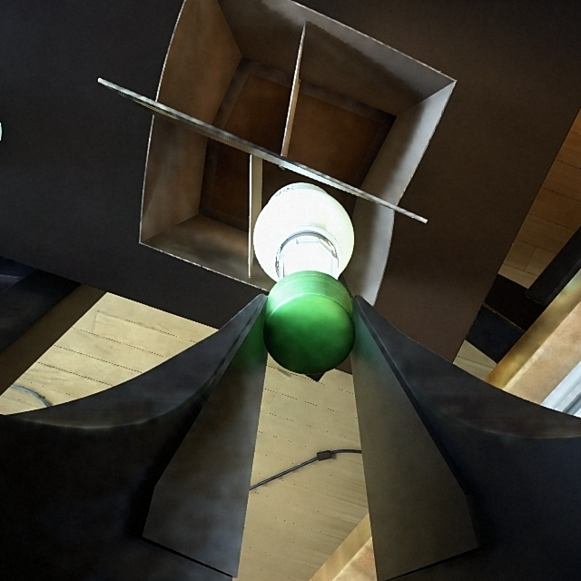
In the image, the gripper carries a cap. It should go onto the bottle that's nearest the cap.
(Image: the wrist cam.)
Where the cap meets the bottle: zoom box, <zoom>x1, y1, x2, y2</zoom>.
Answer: <zoom>210, 210, 400, 400</zoom>
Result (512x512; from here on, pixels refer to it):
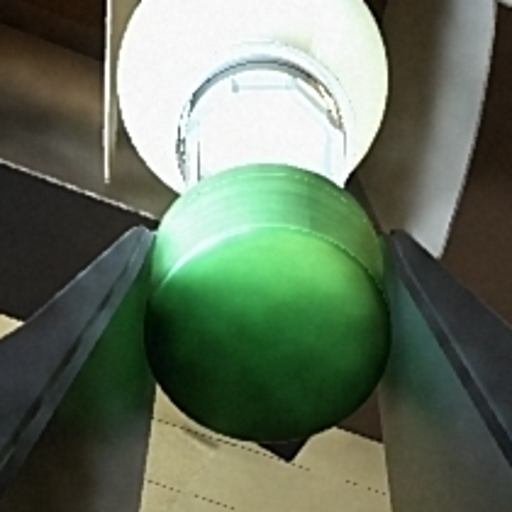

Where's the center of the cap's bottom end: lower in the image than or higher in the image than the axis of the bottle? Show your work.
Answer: Leading end at (265, 269), bottle at (264, 169)
Gap along the axis ≈ 14.9 mm
Pushed straight on, it lands at (262, 231)
Its miss has a component of 62.4 px down in the image
Scale that way ≈ 7.88 px/mm
Offset = 62.4 / 7.88 = 7.9 mm
Answer: lower

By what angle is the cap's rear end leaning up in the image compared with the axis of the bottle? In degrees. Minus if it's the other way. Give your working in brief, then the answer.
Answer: Leading end at (265, 269)
10 mm back along its center line: (267, 310)
If it were straight, that would be at (268, 298)
The difference has a component of 11.8 px down in the image
At about 9.11 px/mm, that's 11.8 / 9.11 = 1.3 mm
Its rear end leans asin(1.3 / 10) = 7° that way, so its leading end points up in the image
Answer: -7
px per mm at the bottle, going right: 8.2
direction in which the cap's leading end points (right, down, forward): [0.02, -0.39, 0.92]
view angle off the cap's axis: 25 degrees
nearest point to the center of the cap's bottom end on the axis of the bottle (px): (268, 200)
